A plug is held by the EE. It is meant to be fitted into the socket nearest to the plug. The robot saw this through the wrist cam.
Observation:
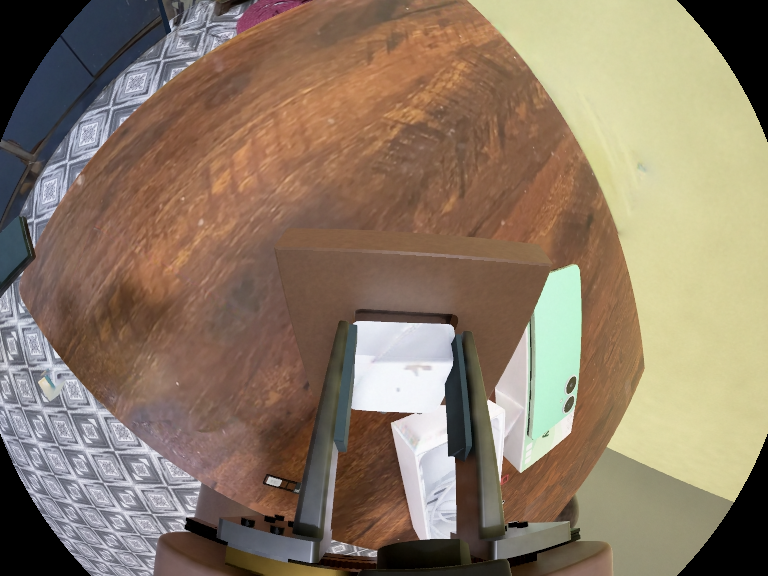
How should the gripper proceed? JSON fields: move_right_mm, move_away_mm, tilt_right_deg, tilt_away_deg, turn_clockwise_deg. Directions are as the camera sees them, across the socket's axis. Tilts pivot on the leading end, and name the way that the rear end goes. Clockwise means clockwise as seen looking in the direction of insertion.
{"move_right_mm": 0.6, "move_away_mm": -0.4, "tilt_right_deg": 0, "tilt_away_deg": -1, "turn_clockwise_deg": 1}
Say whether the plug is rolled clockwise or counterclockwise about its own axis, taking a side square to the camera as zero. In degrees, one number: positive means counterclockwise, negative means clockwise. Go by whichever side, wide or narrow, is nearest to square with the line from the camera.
-1
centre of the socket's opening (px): [399, 346]
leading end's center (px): [398, 351]
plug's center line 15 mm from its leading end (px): [397, 377]
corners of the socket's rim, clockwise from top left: [346, 307], [459, 314], [441, 376], [352, 371]
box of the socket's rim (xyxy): [346, 307, 459, 376]
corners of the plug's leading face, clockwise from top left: [347, 317], [452, 321], [439, 377], [354, 374]
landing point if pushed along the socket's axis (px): [398, 347]
